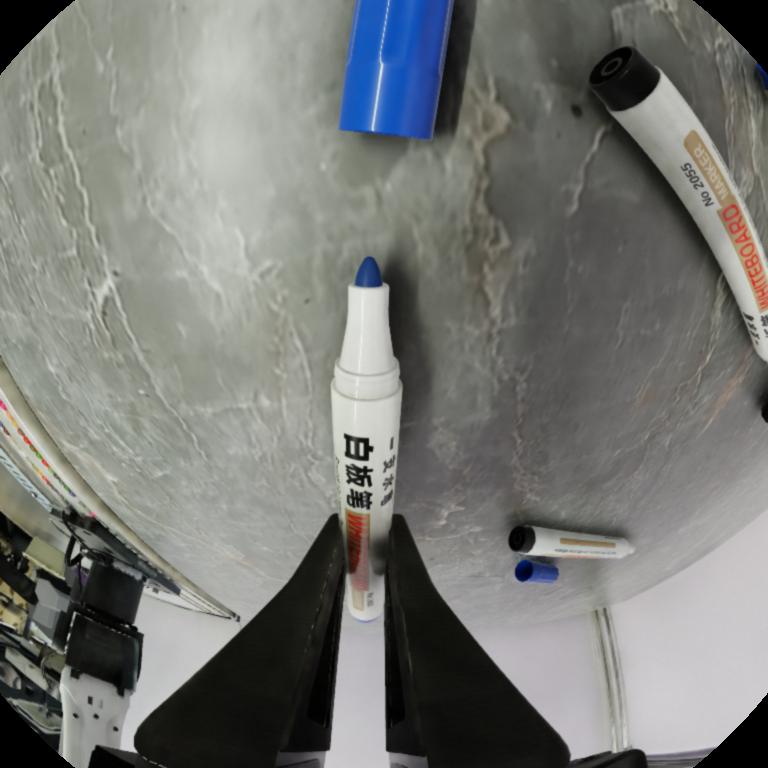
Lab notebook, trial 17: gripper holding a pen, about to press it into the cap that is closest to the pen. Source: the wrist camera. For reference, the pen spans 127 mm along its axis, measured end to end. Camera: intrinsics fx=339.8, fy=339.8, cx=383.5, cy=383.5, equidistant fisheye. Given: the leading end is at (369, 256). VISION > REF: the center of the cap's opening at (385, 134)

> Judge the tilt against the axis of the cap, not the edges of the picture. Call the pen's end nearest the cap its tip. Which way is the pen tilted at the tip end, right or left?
Left
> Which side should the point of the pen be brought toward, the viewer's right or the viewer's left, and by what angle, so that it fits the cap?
The viewer's right, 4°
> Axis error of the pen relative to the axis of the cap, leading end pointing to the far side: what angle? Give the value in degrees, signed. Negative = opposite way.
13
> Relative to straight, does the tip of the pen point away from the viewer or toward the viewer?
away
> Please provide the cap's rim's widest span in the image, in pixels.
81 px
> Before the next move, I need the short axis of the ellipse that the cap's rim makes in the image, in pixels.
2 px
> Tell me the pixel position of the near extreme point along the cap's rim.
(385, 133)
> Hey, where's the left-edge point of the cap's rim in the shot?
(344, 130)
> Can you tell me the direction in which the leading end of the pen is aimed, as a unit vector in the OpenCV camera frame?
[0.04, -0.87, -0.48]
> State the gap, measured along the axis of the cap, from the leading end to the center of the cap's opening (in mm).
20 mm
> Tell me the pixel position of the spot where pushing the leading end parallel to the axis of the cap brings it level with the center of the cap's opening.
(384, 133)
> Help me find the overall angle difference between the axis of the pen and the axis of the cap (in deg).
13°
